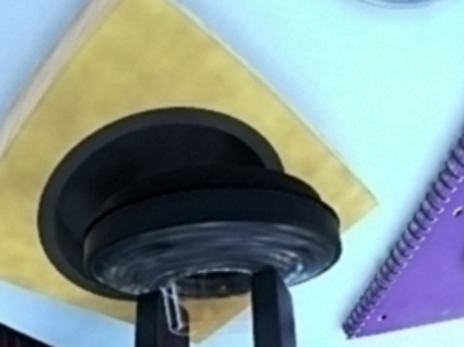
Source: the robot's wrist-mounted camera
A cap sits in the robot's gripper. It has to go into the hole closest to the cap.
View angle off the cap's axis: 67 degrees
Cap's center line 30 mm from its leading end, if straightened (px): [239, 297]
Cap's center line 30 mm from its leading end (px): [217, 317]

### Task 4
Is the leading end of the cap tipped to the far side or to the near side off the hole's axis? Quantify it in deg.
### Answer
Near side, 21 degrees
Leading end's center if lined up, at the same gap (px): [176, 253]
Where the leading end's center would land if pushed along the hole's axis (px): [198, 191]
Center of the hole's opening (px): [166, 221]

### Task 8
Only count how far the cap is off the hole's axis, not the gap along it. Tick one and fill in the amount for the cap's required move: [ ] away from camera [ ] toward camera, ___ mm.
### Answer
Away from camera, 8.8 mm

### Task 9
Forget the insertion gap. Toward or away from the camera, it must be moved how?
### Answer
Away from the camera
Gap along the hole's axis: 15.8 mm
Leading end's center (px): [210, 222]
